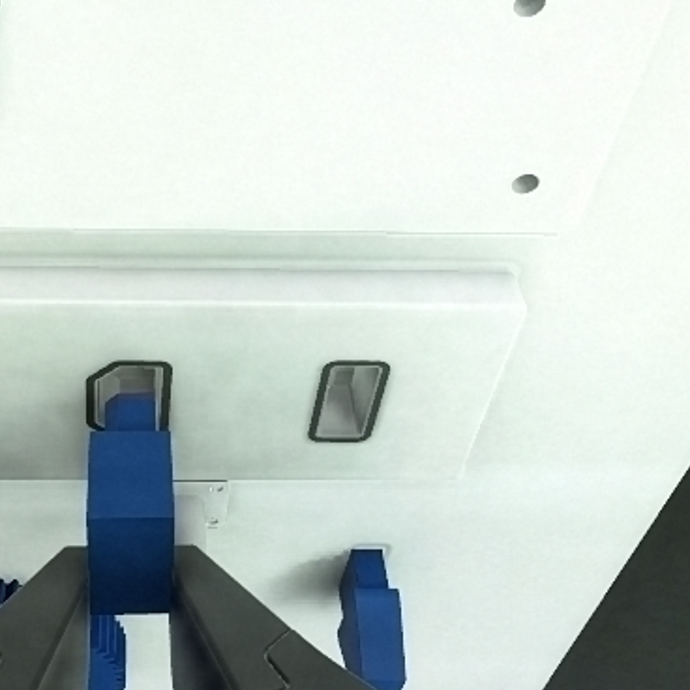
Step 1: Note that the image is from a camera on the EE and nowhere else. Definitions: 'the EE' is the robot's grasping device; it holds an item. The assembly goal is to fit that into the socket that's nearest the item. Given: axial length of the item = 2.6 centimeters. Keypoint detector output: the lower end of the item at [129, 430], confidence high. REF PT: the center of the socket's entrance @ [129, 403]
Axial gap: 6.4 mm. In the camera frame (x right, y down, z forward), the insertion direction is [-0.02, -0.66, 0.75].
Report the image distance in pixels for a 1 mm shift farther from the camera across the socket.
3.5
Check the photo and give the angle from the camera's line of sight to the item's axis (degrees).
46°
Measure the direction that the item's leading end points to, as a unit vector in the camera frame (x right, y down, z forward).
[-0.03, -0.52, 0.85]
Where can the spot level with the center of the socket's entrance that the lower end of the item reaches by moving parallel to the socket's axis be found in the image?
[130, 397]
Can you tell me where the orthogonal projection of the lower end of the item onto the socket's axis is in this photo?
[129, 436]
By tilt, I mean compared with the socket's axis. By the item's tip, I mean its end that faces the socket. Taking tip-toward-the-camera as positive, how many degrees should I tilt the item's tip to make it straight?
10 degrees
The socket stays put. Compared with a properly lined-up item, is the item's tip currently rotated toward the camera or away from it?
The tip is rotated 10° away from the camera.
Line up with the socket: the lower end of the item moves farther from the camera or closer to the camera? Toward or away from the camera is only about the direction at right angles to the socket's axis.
farther
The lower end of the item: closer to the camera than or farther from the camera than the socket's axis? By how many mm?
closer, 1.7 mm
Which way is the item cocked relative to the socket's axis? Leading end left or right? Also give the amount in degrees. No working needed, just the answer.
0°
